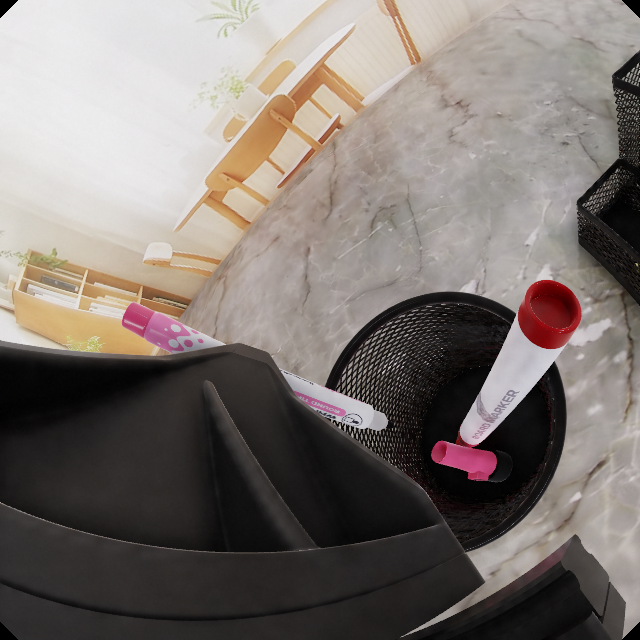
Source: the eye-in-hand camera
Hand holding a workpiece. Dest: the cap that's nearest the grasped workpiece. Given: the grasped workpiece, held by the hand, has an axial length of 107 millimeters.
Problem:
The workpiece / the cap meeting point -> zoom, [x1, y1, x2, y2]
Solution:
[350, 370, 530, 550]
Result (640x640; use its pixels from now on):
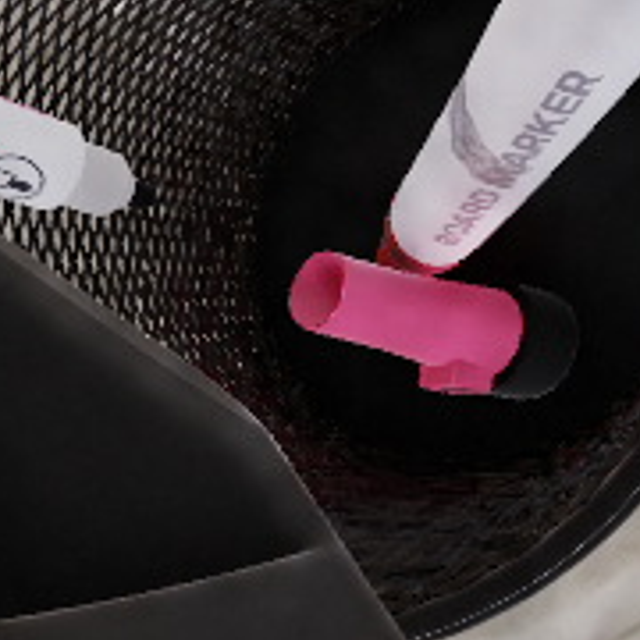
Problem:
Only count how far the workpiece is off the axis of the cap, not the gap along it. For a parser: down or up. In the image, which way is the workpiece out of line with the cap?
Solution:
up
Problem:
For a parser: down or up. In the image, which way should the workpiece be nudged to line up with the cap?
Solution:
down
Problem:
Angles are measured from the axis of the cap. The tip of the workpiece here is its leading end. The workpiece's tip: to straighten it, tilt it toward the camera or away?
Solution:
Toward, by 8°.
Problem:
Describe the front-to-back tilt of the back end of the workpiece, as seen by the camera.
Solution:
Leaning toward the camera
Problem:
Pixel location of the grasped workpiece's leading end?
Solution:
x=157, y=201
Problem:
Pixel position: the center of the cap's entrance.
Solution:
x=316, y=290
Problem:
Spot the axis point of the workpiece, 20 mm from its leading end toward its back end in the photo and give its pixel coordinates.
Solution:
x=20, y=154
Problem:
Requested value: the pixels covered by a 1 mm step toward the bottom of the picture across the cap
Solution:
7.8
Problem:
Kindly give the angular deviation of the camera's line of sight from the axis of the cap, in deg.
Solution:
49°
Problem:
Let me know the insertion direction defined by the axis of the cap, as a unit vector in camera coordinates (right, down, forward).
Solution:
[0.89, 0.41, 0.19]
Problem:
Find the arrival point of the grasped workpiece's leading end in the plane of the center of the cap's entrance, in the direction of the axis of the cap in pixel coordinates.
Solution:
x=330, y=257
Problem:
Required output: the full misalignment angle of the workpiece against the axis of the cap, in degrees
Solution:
8°
